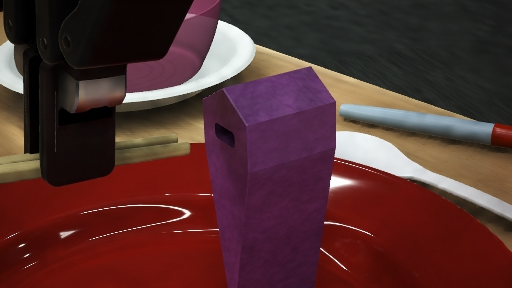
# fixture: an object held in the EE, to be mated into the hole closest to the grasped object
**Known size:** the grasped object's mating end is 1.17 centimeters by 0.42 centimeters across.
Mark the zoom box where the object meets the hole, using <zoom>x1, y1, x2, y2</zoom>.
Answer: <zoom>110, 50, 280, 220</zoom>
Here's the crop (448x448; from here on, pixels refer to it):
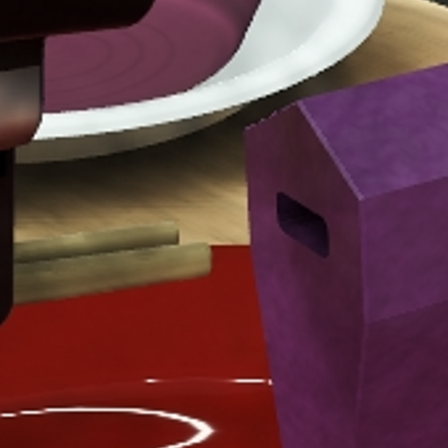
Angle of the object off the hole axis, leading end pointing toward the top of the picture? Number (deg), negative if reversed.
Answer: -6
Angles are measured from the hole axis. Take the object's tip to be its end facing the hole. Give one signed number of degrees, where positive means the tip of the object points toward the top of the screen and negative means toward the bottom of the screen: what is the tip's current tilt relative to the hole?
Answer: -6
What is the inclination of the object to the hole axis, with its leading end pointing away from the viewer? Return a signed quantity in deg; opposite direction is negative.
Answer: 6
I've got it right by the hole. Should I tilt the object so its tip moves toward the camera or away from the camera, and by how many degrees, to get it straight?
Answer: Tip toward the camera, 6°
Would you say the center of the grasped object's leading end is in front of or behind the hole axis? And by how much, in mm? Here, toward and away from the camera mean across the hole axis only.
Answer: In front, 4.9 mm
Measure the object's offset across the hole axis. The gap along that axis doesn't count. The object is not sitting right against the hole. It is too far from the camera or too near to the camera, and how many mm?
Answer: Too near to the camera, by 4.9 mm.
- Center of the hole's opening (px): (302, 224)
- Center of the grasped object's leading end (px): (189, 248)
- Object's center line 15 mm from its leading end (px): (84, 263)
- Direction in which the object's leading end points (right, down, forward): [0.81, -0.12, 0.57]
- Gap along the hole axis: 18.7 mm
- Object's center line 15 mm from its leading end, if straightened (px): (81, 277)
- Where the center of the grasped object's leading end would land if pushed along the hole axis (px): (317, 213)
